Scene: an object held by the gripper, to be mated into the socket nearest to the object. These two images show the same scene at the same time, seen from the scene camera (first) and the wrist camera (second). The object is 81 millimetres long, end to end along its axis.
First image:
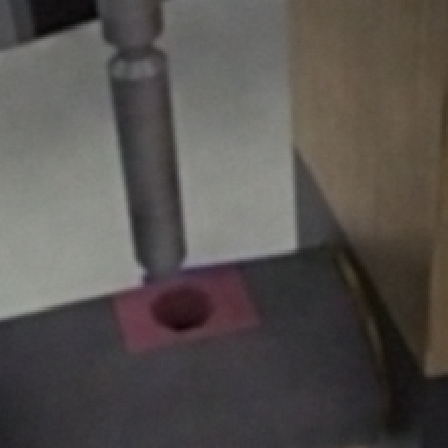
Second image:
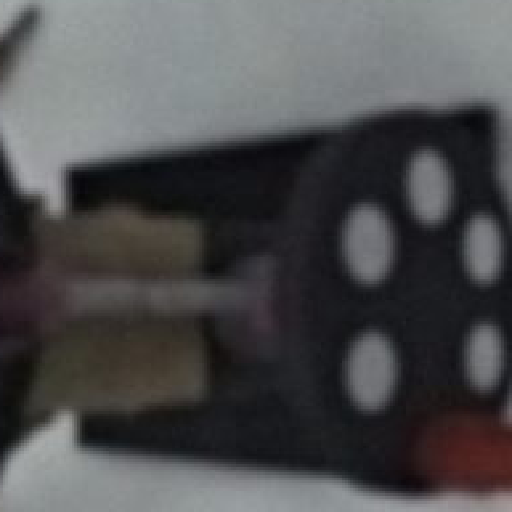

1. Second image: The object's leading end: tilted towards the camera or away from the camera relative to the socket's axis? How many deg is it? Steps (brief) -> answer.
Leading end at (254, 296)
50 mm back along its center line: (71, 296)
If it were straight, that would be at (74, 299)
The difference has a component of 3.0 px away from the camera
At about 3.15 px/mm, that's 3.0 / 3.15 = 1.0 mm
Its tail end leans asin(1.0 / 50) = 1° that way, so its leading end points towards the camera
So: Towards, 1°
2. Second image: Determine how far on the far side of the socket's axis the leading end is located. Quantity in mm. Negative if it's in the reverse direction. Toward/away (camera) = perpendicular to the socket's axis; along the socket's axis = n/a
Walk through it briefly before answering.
The second image: leading end at (254, 296), socket at (275, 308)
The first image: leading end at (163, 274), socket at (182, 307)
Let g be the gap along the axis, d the offset away from the second image's camera, and s the offset downward in the second image
s ≈ -2.9 mm
In the second image it looks 4.9 mm out along the axis: 0.68 g + 0.73 d + 0.01 s = 4.9
In the first image it looks -1.6 mm across the axis (right is positive): 0.99 d - 0.14 s = -1.6
Solving: g = 9.4 mm, d = -2.0 mm
So: -2.0
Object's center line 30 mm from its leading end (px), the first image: (137, 66)
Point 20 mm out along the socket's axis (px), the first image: (165, 188)
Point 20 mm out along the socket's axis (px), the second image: (215, 310)
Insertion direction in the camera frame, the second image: [0.60, -0.08, 0.79]
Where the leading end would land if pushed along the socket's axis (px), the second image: (281, 296)
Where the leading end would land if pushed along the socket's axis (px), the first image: (171, 327)
